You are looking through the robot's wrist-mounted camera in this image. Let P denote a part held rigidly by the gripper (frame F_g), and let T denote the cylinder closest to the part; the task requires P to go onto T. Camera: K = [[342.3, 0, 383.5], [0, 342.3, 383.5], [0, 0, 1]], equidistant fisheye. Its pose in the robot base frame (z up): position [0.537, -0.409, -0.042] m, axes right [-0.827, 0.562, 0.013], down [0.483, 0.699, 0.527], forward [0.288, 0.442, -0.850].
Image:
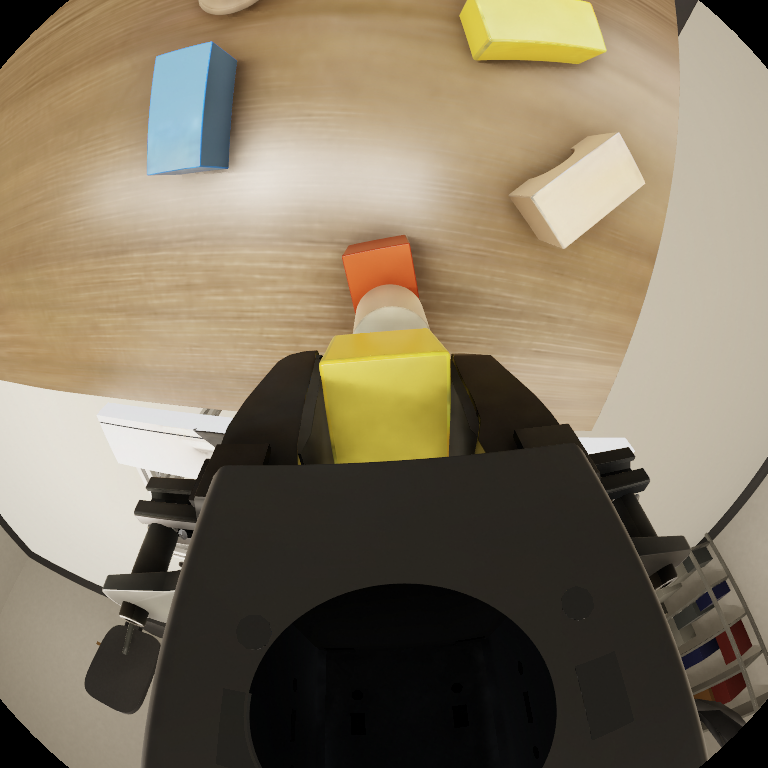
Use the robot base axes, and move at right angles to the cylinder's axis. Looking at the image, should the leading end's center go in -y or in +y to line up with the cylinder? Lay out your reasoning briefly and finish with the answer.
Move right ≈ 3.0 mm, along [-0.86, 0.52, 0.00]
Move away from the camera ≈ -0.5 mm, along [0.52, 0.86, 0.00]
y: 3.0 × 0.52 + -0.5 × 0.86 = 1.1 mm
=> +y

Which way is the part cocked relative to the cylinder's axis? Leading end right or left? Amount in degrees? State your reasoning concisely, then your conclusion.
Leading end at (384, 377)
20 mm back along its center line: (387, 402)
If it were straight, that would be at (385, 416)
The difference has a component of 2.1 px right
At about 3.89 px/mm, that's 2.1 / 3.89 = 0.5 mm
Its tail end leans asin(0.5 / 20) = 1° that way, so its leading end points left
=> Left, 1 deg

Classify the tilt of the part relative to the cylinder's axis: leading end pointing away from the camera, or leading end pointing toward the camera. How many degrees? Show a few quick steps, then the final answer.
If it were straight, the part would be seen about 31° from end-on
It's seen about 18° from end-on
Its tail end leans 31 - 18 = 13° toward the camera, so its leading end points away from the camera
=> Away, 13 deg

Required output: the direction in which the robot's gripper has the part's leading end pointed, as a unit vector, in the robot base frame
[0.13, 0.17, -0.98]

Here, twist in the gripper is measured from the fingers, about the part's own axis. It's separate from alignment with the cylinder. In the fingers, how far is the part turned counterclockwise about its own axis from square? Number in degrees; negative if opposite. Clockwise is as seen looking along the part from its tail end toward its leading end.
+1

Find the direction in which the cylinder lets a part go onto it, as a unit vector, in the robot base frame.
[0.00, 0.00, -1.00]

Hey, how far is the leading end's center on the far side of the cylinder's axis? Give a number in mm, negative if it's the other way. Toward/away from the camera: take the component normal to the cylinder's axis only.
+0.5

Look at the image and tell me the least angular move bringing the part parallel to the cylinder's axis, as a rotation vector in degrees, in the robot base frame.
[-10, 8, 0]

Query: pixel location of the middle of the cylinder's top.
(392, 345)

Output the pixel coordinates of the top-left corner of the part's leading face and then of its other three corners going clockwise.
(332, 335), (430, 327), (433, 416), (343, 423)

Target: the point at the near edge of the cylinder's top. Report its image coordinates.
(390, 306)

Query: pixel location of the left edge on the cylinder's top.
(351, 347)

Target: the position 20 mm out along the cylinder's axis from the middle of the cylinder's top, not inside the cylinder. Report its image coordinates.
(394, 372)

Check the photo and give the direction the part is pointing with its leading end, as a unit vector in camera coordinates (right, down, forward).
[-0.03, -0.33, 0.94]

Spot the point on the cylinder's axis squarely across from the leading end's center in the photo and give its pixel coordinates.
(394, 375)

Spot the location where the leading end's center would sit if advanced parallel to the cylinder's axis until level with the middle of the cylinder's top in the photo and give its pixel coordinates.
(383, 347)

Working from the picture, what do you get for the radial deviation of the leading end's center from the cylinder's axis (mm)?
3.1 mm
